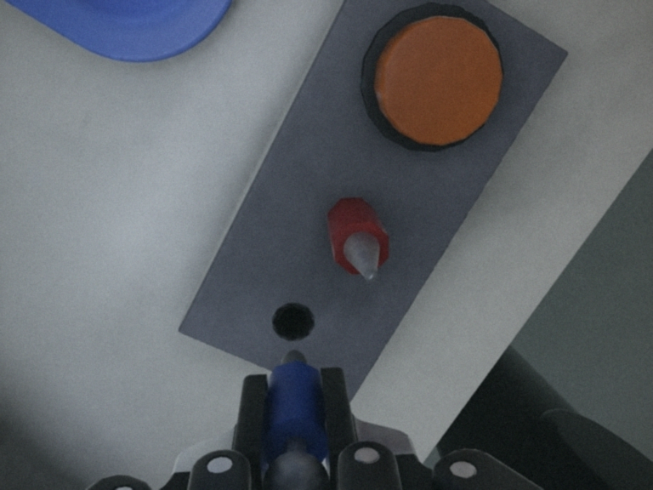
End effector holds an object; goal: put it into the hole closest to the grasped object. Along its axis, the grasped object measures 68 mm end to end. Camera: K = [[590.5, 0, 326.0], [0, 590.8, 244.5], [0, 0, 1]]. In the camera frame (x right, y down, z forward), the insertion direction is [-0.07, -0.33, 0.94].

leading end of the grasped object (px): (294, 356)
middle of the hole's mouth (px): (293, 322)
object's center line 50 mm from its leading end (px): (295, 457)
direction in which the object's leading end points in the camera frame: [-0.06, -0.30, 0.95]
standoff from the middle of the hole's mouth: 23.7 mm
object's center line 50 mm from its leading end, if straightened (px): (297, 463)
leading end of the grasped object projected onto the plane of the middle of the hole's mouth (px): (293, 322)
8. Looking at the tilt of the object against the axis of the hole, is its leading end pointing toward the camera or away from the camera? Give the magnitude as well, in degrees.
away, 2°
